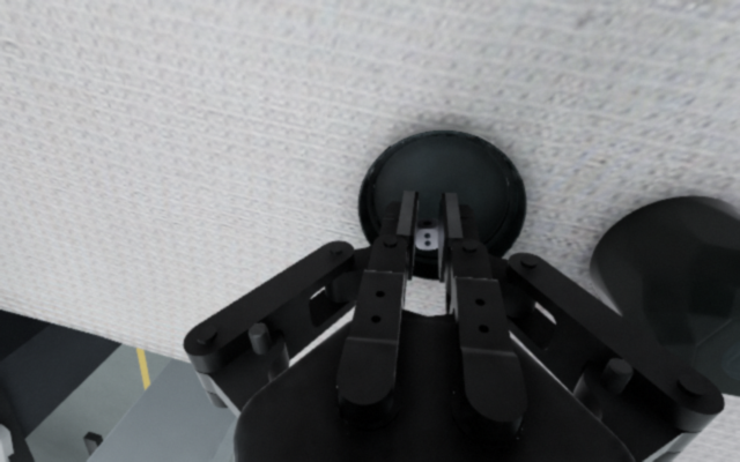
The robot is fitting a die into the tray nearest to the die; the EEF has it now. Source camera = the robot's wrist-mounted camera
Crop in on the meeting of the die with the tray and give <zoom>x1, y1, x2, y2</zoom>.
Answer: <zoom>270, 80, 550, 360</zoom>
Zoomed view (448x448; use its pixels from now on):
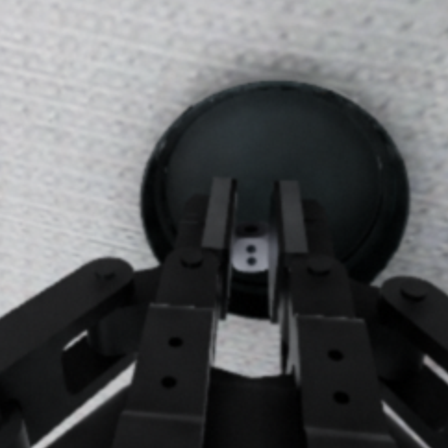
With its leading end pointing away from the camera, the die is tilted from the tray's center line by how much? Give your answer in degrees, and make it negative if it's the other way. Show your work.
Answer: Leading end at (252, 236)
10 mm back along its center line: (251, 252)
If it were straight, that would be at (251, 252)
The difference has a component of 0.1 px away from the camera
At about 2.96 px/mm, that's 0.1 / 2.96 = 0.0 mm
Its rear end leans asin(0.0 / 10) = 0° that way
So: 0
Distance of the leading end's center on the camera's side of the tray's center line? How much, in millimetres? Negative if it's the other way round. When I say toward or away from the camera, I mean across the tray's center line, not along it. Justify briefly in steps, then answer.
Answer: Leading end at (252, 236), tray at (269, 214)
Gap along the axis ≈ 3.6 mm
Pushed straight in, it lands at (252, 231)
Its miss has a component of 18.0 px away from the camera
Scale that way ≈ 2.87 px/mm
Offset = 18.0 / 2.87 = 6.3 mm
So: -6.3
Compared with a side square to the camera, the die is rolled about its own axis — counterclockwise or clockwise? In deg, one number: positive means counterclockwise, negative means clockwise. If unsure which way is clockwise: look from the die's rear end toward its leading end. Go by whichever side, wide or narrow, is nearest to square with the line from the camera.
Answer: 4
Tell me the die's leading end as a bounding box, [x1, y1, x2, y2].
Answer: [232, 219, 271, 253]
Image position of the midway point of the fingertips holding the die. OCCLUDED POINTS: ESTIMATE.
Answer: (252, 221)
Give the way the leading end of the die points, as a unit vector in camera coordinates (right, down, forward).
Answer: [0.15, -0.48, 0.86]
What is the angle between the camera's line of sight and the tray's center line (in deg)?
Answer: 26
